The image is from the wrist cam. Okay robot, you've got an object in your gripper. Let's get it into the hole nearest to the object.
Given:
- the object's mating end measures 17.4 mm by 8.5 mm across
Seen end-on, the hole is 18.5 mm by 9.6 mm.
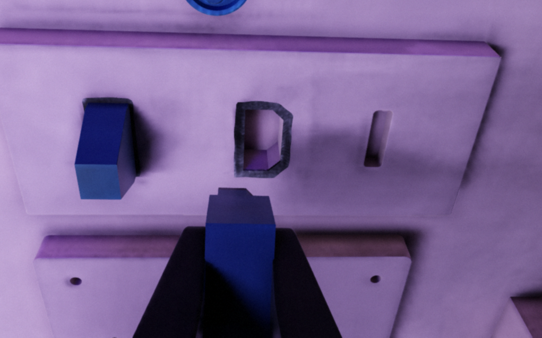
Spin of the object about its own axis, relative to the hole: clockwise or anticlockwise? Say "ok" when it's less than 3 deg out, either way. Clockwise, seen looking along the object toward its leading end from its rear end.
ok

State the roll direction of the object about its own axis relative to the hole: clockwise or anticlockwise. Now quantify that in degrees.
1 deg clockwise

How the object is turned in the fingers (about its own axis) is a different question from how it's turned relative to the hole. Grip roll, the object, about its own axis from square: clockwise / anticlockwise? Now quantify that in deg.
0 deg

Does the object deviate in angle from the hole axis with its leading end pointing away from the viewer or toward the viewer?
away

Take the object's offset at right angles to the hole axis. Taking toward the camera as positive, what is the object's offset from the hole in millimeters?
-5.4 mm

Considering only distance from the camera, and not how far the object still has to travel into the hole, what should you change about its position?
Move it closer to the camera

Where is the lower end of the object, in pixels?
(237, 227)

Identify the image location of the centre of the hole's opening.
(263, 141)

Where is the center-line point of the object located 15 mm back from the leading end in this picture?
(237, 256)

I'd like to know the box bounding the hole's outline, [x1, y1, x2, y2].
[243, 109, 283, 171]

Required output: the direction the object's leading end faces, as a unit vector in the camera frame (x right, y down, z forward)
[-0.07, -0.17, 0.98]

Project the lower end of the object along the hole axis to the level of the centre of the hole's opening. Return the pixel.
(236, 160)
